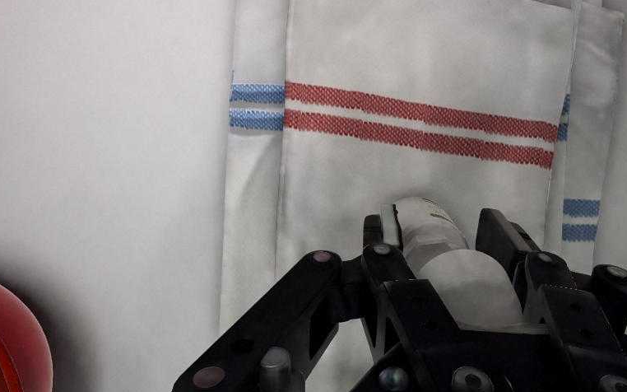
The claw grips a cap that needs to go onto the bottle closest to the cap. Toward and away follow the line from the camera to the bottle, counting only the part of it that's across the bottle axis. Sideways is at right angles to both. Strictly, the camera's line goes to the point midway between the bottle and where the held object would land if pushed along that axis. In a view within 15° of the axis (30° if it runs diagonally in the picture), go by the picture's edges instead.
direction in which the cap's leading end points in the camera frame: [0.01, -0.19, 0.98]
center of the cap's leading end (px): (459, 299)
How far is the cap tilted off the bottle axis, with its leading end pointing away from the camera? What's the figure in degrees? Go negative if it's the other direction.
-6
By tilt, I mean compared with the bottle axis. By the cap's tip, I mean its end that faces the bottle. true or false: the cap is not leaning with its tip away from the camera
true
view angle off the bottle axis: 21°
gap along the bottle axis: 30.1 mm
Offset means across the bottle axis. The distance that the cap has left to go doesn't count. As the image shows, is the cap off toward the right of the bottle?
Yes
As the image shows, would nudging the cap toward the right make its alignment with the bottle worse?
Yes
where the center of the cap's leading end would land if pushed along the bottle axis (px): (441, 269)
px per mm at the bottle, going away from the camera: 2.5
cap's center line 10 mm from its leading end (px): (468, 317)
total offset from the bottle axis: 2.7 mm
